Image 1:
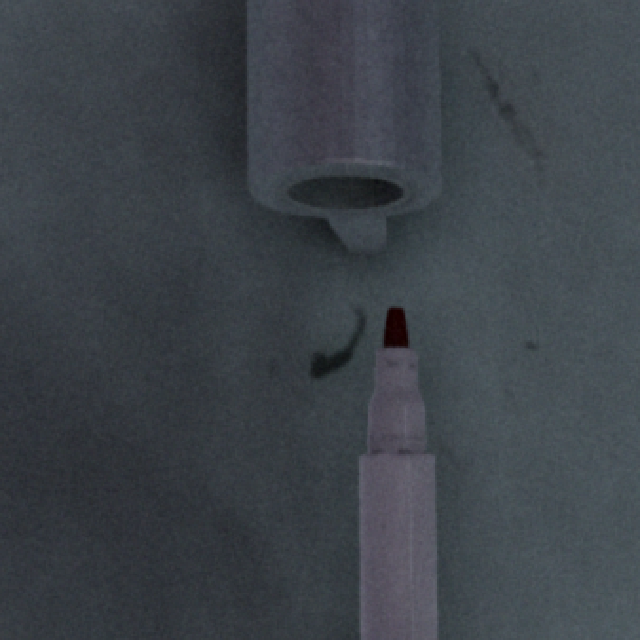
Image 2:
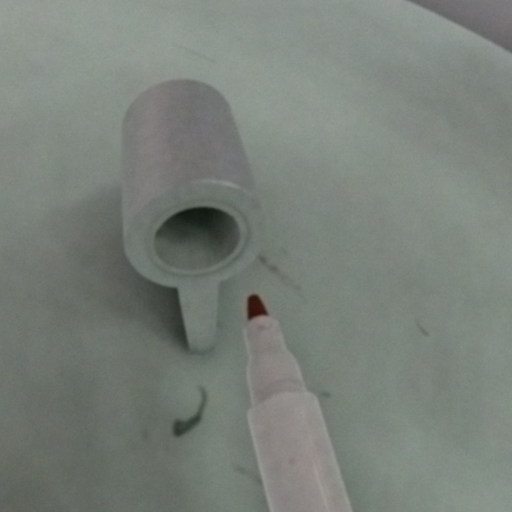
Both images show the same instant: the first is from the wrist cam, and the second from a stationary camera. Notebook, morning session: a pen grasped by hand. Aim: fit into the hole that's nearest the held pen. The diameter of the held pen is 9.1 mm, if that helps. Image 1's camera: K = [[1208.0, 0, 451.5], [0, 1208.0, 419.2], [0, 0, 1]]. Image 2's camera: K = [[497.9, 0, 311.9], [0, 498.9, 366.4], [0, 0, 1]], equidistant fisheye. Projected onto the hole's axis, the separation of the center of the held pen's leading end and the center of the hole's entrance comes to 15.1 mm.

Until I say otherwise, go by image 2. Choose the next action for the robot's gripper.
Move the pen 6.4 mm to the left. Then slide it straight in.
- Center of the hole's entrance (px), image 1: (345,193)
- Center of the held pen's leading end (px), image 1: (395,307)
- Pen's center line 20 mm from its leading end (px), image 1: (397,470)
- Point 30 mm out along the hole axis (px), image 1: (349,430)
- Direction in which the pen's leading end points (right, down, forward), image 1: [-0.01, -1.00, 0.10]
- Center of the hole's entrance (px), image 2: (197,240)
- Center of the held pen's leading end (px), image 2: (252,296)
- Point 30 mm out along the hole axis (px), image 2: (230,400)
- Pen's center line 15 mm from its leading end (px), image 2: (276,386)
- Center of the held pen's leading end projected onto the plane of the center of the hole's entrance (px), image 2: (234,227)
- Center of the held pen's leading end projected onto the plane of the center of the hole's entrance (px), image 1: (393,187)
